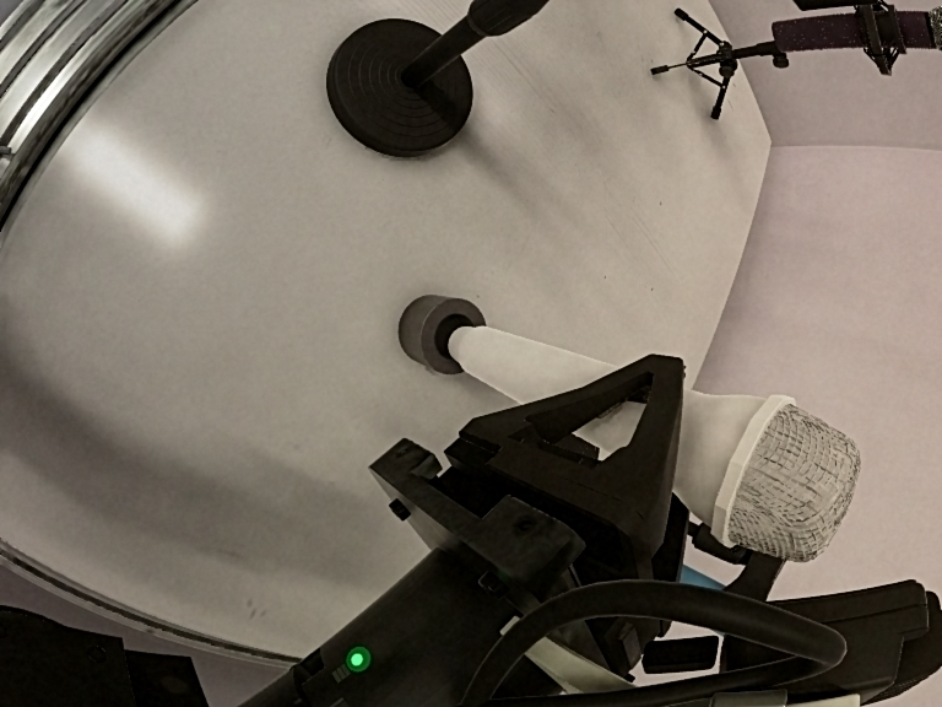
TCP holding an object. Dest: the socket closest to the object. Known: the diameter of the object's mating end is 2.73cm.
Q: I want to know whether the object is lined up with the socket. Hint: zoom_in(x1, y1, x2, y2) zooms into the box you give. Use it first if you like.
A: zoom_in(410, 220, 590, 400)
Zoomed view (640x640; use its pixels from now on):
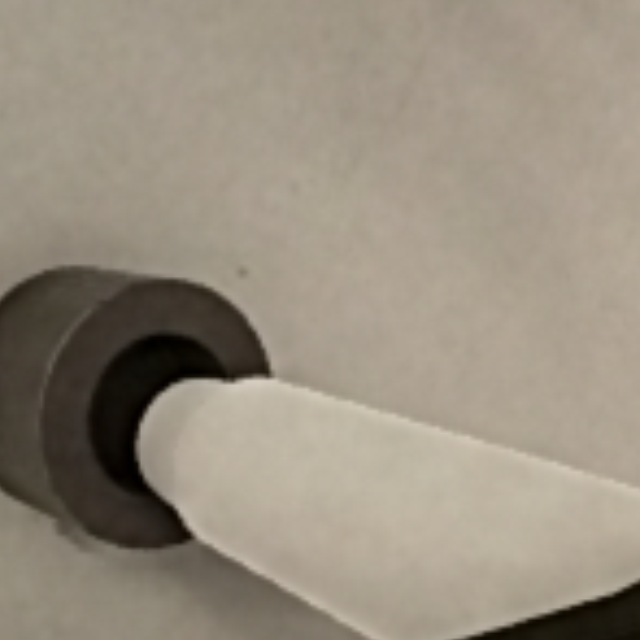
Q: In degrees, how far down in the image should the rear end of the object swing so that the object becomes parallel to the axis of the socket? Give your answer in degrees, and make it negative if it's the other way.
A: -3
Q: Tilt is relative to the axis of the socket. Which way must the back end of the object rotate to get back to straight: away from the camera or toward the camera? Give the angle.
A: Away from the camera, 4°
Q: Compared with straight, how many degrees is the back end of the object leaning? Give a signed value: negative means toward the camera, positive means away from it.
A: -4°
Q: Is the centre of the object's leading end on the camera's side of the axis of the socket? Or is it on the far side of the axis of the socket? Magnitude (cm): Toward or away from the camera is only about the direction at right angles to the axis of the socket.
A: 0.6 cm to the far side
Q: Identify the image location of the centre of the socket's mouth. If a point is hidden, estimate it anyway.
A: [162, 416]
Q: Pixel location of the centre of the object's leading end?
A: [192, 440]
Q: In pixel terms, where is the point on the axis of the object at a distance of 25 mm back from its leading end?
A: [257, 468]
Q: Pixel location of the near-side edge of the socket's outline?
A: [92, 394]
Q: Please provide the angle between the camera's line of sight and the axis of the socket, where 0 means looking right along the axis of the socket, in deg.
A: 32
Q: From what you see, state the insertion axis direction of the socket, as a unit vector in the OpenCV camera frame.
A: [-0.54, -0.18, 0.82]
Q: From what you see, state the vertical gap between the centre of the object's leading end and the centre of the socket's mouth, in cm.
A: 0.4
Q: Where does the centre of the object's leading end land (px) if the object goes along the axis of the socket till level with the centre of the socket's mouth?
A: [182, 437]
